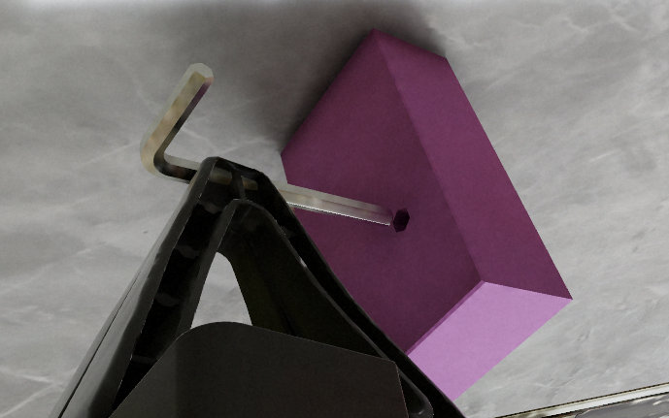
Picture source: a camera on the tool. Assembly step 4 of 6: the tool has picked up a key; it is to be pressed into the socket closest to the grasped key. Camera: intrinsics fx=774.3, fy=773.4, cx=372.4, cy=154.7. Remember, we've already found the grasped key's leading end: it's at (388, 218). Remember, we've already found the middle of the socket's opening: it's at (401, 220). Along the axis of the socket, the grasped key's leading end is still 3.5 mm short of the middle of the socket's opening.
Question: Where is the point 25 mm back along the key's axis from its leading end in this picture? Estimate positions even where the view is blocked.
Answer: (300, 196)
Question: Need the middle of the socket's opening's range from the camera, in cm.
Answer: 17.9 cm
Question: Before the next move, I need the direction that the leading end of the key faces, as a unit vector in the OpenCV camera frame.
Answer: [0.74, 0.23, 0.63]
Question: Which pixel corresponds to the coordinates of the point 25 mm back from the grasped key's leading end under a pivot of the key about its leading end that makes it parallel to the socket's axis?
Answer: (295, 195)
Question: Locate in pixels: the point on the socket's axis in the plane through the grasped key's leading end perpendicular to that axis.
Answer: (389, 217)
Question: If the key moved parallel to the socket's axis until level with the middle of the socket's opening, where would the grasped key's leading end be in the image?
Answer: (400, 221)
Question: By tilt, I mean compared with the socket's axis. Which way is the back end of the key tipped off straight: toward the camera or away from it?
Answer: The back end is tipped toward the camera.
